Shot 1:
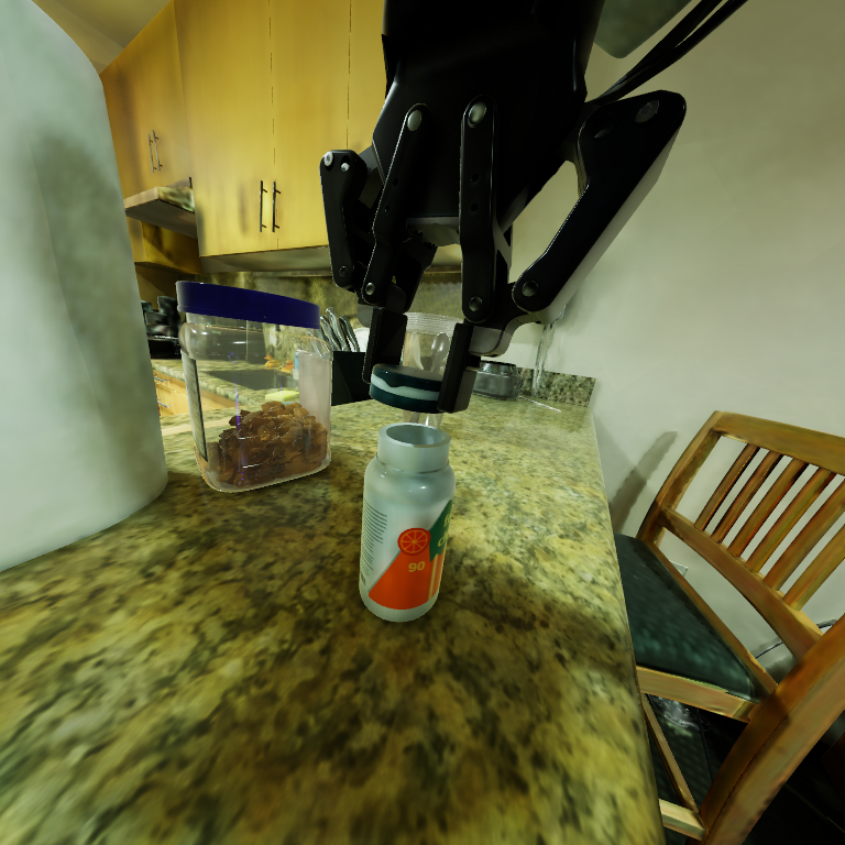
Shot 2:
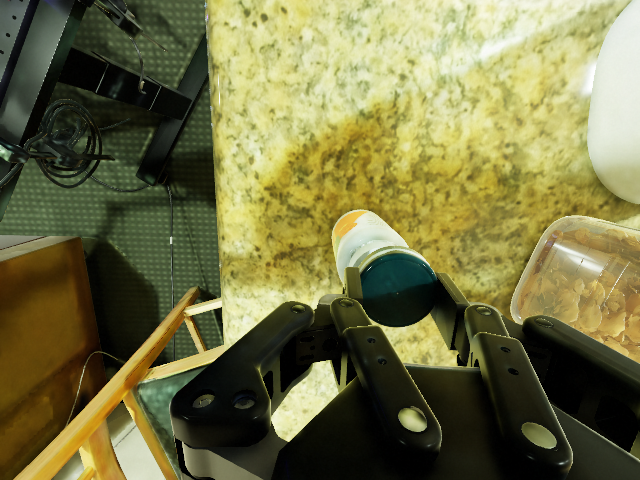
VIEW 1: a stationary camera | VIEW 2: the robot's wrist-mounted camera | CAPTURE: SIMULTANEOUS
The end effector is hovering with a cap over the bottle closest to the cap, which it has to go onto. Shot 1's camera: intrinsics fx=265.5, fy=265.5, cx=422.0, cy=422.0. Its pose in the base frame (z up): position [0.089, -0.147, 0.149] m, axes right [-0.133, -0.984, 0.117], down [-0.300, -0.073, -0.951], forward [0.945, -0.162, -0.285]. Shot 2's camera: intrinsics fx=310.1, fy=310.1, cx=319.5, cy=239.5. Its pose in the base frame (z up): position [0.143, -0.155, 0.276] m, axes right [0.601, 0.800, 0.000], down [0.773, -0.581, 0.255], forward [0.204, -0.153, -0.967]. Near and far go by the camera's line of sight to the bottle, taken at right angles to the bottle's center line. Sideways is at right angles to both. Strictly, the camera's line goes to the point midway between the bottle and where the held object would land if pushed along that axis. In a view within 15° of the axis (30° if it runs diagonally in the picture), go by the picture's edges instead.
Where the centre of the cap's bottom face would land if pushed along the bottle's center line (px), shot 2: (386, 269)
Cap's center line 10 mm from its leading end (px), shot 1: (413, 380)

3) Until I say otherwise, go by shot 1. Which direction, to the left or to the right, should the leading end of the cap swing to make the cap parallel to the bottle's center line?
Right

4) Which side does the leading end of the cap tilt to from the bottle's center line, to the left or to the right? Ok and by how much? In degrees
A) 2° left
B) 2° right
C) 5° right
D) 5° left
D
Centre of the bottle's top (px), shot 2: (382, 278)
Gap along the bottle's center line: 18.1 mm
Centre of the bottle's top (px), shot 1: (415, 433)
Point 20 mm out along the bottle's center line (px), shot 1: (419, 396)
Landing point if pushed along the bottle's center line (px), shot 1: (406, 434)
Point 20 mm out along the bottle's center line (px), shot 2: (389, 292)
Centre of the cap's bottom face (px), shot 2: (393, 281)
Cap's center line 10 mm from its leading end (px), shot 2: (396, 289)

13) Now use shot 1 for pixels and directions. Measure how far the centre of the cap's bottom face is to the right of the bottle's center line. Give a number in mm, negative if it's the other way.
-4.5

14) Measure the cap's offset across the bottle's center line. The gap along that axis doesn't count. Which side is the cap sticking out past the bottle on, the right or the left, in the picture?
left
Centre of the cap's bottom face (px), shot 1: (410, 400)
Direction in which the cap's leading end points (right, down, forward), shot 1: [-0.20, 0.94, 0.29]

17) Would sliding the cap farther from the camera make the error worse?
No
